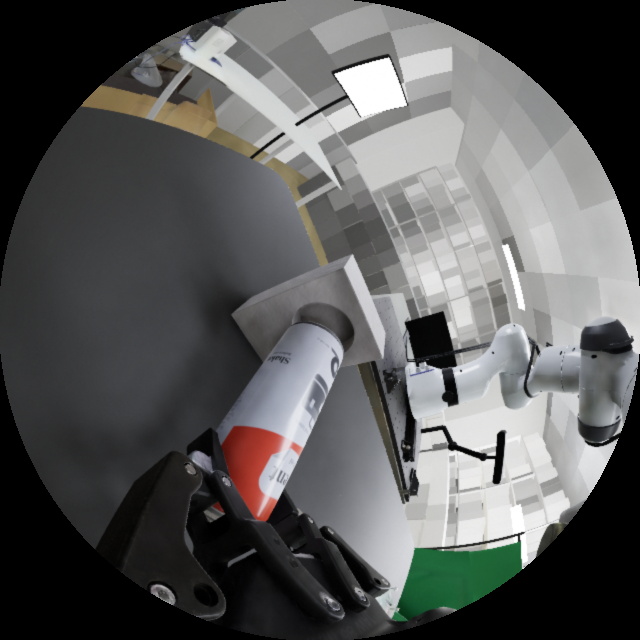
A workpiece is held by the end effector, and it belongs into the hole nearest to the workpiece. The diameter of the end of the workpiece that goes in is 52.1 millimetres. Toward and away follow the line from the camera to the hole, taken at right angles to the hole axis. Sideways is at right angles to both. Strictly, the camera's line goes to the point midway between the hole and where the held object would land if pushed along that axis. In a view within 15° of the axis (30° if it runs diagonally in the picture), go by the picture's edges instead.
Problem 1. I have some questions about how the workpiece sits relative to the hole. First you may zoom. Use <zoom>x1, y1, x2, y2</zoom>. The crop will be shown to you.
<zoom>140, 280, 480, 620</zoom>
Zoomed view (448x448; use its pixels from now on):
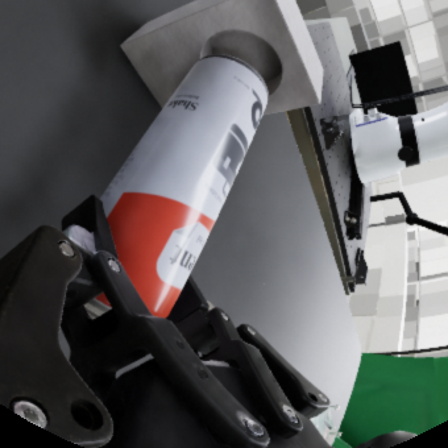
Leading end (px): (230, 85)
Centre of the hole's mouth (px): (239, 68)
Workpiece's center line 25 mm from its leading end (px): (214, 114)
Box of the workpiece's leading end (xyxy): [194, 53, 268, 112]
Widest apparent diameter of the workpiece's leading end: 80 px
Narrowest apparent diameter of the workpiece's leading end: 51 px
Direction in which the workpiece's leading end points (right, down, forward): [0.36, -0.59, 0.72]
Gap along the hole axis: 5 mm
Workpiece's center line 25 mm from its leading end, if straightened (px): (216, 111)
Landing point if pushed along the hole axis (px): (232, 81)

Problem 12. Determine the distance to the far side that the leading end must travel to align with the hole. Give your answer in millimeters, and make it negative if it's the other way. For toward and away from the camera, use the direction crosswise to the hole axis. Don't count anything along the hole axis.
-12

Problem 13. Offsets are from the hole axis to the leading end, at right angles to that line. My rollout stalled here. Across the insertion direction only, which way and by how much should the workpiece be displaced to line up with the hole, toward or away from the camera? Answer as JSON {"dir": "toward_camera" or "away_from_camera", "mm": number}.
{"dir": "toward_camera", "mm": 12}

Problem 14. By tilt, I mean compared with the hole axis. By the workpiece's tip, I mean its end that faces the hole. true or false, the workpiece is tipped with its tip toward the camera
true

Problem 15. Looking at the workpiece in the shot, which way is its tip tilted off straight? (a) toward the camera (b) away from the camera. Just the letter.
a

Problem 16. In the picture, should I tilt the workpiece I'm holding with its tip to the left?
Yes

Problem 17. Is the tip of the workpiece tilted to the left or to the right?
The tip is tilted to the right.
